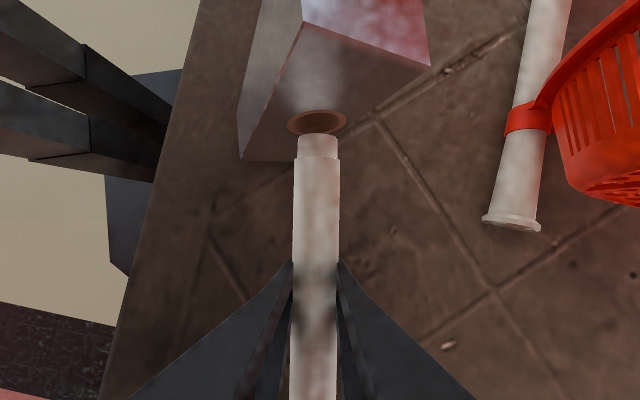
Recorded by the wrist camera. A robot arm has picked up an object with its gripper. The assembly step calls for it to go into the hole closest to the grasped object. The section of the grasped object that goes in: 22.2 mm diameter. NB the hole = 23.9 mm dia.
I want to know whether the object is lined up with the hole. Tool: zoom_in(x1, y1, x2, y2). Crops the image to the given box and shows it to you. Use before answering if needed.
zoom_in(180, 40, 430, 290)
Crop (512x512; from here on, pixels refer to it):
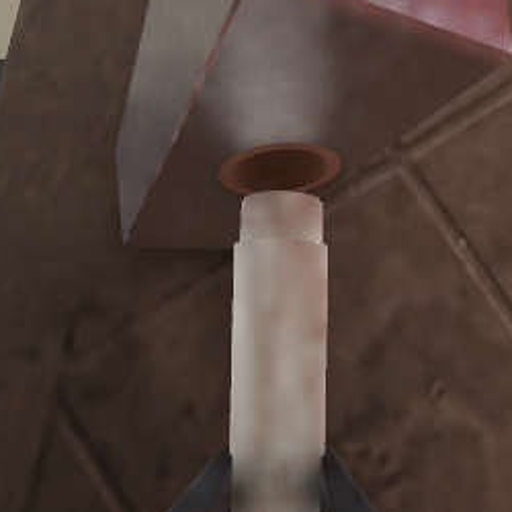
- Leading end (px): [282, 201]
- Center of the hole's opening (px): [279, 172]
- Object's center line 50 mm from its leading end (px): [278, 411]
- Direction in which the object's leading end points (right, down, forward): [0.02, -1.00, -0.05]
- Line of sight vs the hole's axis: 67 degrees
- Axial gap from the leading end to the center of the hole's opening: 8.1 mm
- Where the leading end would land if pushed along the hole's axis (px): [278, 167]
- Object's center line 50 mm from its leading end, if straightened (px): [304, 414]
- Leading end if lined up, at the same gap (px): [282, 205]

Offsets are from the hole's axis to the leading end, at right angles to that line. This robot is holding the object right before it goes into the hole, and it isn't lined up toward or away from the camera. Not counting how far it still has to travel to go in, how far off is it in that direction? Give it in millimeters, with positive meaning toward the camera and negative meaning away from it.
+2.9 mm

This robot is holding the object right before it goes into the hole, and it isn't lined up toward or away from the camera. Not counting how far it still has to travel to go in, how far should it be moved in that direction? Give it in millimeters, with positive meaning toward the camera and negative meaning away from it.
-2.9 mm

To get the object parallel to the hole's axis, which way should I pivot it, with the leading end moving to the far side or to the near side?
Far side

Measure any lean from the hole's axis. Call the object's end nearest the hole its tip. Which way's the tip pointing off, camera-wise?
Toward the camera.
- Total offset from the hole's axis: 2.9 mm
